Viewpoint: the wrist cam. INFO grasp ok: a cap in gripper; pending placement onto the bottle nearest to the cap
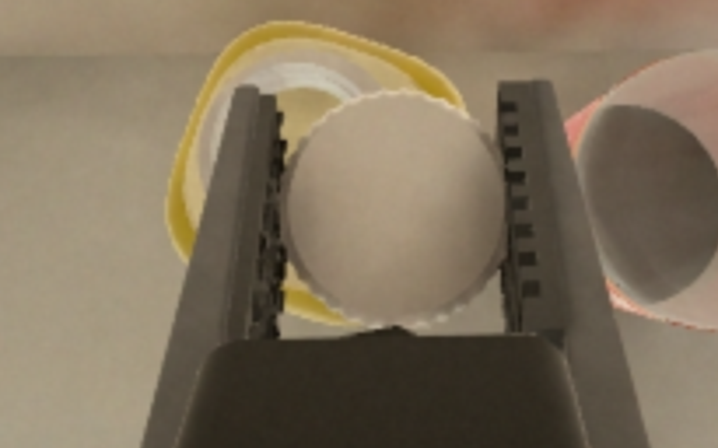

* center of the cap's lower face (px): (396, 217)
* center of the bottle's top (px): (294, 144)
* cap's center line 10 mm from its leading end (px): (396, 208)
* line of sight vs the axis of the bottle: 8°

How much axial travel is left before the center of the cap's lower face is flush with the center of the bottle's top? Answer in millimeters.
Hard to tell from nearly end-on: roughly 0 to 16 mm. A look from the side would settle it.
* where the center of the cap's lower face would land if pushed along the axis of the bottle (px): (396, 219)
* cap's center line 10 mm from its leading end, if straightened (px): (397, 215)

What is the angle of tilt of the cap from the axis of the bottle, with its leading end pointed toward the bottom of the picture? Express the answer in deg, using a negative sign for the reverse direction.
5

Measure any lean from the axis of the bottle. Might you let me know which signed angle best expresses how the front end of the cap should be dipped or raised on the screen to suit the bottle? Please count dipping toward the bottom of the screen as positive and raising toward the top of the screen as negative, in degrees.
-5°

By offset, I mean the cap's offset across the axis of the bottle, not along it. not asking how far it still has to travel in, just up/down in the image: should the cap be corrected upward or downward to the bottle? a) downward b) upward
b

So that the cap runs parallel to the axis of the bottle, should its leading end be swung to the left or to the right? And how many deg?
0°
